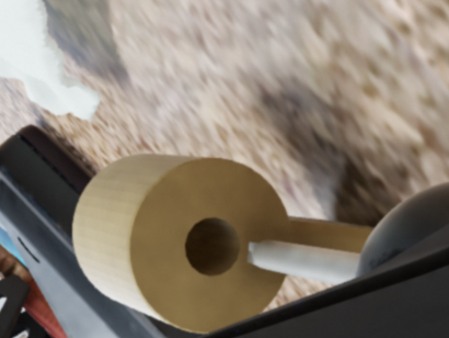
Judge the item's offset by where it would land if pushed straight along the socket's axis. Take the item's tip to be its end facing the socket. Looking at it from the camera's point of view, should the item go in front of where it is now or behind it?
front

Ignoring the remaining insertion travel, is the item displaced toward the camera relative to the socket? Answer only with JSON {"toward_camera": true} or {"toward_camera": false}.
{"toward_camera": false}

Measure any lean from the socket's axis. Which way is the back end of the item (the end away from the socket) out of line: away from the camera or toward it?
Toward it

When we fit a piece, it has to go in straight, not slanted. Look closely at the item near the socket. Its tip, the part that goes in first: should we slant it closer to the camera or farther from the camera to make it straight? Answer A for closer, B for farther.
A
